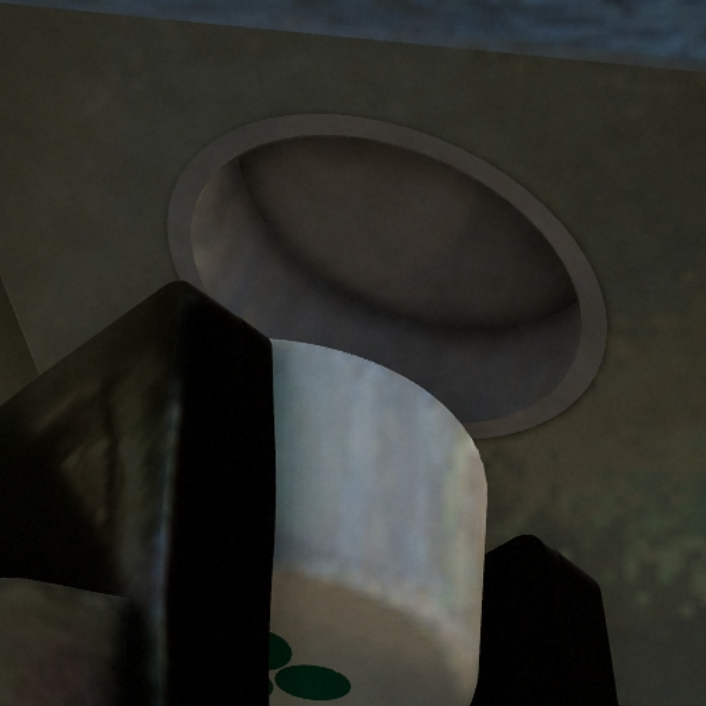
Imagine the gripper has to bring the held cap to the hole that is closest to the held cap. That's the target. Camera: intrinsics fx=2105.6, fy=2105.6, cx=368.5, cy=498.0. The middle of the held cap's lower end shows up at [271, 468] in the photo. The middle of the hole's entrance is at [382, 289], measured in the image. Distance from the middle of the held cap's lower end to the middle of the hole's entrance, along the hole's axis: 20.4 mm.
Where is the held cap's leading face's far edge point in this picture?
[227, 580]
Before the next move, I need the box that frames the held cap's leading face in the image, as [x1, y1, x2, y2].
[56, 328, 487, 586]
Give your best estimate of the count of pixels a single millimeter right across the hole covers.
13.2
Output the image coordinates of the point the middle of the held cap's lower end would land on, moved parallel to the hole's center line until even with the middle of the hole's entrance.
[361, 259]
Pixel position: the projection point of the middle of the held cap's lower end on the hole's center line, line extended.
[295, 497]
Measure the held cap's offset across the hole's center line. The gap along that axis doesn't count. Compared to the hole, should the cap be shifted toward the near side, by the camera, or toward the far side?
Toward the far side, 2.2 mm.
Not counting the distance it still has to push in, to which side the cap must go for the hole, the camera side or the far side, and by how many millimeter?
To the far side, 2.2 mm.
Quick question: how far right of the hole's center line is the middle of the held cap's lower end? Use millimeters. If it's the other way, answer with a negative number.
-2.3
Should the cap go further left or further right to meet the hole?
right
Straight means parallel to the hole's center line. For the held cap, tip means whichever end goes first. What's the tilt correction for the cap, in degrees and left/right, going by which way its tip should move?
14° right
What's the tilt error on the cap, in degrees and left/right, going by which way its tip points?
14° left
